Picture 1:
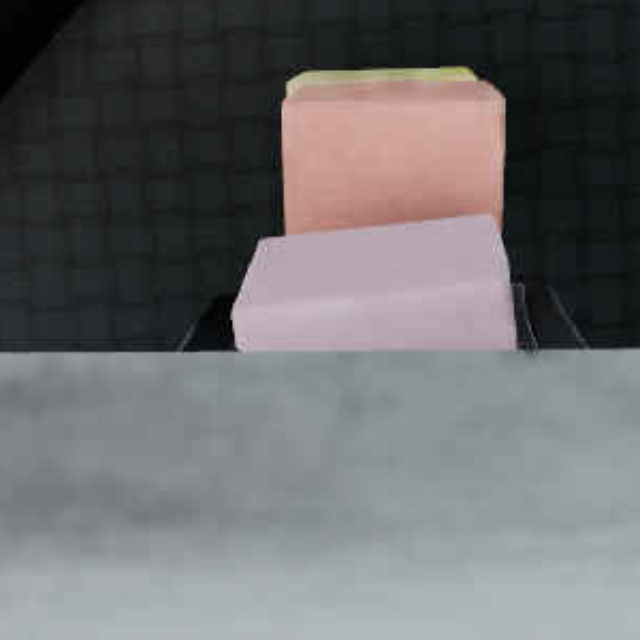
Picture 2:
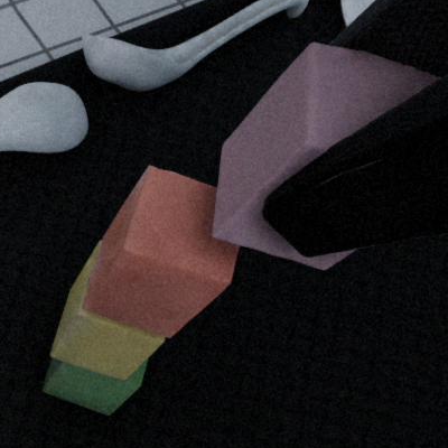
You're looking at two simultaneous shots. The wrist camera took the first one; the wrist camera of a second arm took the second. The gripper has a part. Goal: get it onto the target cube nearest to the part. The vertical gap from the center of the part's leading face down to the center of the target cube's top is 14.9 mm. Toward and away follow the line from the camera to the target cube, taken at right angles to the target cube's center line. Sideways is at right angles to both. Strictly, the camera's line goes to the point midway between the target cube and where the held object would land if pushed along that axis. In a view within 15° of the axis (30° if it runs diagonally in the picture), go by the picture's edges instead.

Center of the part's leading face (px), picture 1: (388, 336)
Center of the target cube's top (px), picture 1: (393, 208)
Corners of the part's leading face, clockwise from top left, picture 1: (257, 237), (493, 211), (514, 431), (288, 453)
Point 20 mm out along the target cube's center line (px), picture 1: (391, 232)
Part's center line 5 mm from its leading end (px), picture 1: (388, 347)
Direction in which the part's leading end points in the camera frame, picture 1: [0.06, -0.25, 0.97]
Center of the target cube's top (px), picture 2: (188, 220)
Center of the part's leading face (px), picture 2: (272, 206)
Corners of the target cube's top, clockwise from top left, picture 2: (147, 162), (252, 195), (232, 283), (122, 247)
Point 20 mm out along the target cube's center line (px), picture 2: (227, 173)
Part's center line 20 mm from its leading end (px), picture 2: (330, 152)
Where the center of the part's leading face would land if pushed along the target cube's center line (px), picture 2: (239, 239)
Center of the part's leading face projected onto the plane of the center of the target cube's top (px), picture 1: (390, 311)
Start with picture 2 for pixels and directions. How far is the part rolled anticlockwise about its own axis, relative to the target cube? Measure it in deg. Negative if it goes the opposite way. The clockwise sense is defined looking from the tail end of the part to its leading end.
5
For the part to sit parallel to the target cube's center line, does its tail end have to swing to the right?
No
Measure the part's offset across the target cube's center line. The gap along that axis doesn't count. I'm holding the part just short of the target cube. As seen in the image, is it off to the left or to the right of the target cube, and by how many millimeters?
To the right, 16 mm
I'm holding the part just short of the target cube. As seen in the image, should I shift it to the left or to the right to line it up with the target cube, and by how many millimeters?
To the left, 16 mm
